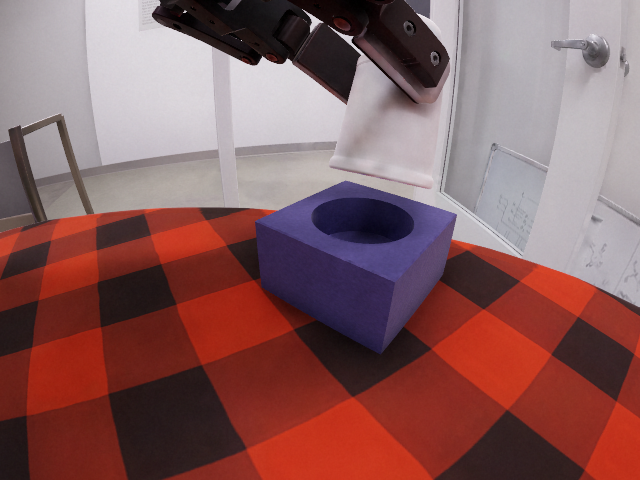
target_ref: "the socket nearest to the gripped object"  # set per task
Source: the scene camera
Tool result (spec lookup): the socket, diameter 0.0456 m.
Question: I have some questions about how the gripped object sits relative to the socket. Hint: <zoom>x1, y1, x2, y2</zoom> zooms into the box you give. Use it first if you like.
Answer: <zoom>260, 70, 490, 300</zoom>
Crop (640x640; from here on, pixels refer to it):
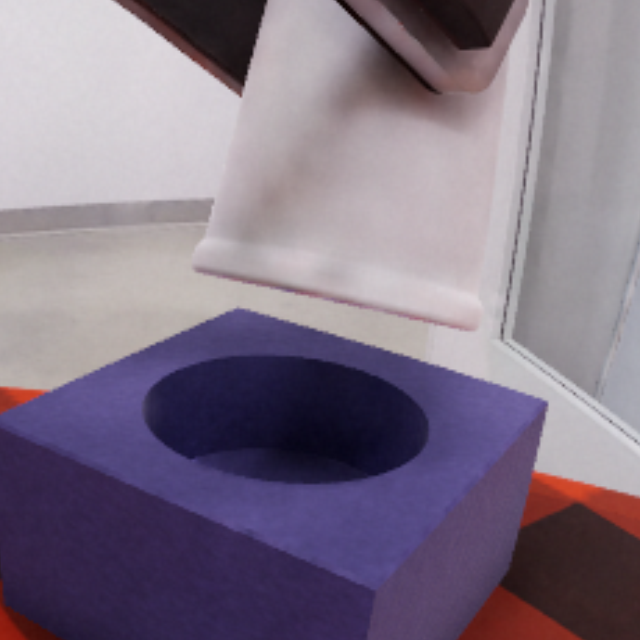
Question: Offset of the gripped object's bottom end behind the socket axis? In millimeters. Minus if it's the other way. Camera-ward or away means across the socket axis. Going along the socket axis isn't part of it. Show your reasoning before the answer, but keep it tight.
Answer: Lower end at (334, 300), socket at (286, 410)
Gap along the axis ≈ 19.4 mm
Pushed straight in, it lands at (322, 418)
Its miss has a component of 4.7 px toward the viewer
Scale that way ≈ 2.78 px/mm
Offset = 4.7 / 2.78 = 1.7 mm
Answer: -1.7
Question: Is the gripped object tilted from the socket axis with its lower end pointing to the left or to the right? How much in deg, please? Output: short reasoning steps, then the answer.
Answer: Lower end at (334, 300)
30 mm back along its center line: (372, 105)
If it were straight, that would be at (350, 97)
The difference has a component of 25.2 px to the right
At about 7.01 px/mm, that's 25.2 / 7.01 = 3.6 mm
Its rear end leans asin(3.6 / 30) = 7° that way, so its lower end points to the left
Answer: Left, 7 degrees
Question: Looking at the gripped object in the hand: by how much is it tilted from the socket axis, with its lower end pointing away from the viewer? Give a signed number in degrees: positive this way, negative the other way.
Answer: -19
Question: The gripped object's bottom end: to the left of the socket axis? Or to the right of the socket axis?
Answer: Right
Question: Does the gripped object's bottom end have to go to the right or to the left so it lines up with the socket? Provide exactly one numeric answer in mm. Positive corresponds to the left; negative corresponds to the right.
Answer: 5.8
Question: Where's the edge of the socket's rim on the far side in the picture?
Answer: (293, 355)
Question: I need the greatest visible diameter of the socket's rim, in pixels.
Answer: 288 px
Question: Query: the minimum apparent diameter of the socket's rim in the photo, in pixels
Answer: 126 px
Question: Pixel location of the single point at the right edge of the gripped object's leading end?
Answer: (476, 333)
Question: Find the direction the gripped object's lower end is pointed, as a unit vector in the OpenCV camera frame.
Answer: [-0.19, 0.96, 0.21]
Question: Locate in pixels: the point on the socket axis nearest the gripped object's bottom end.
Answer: (295, 293)
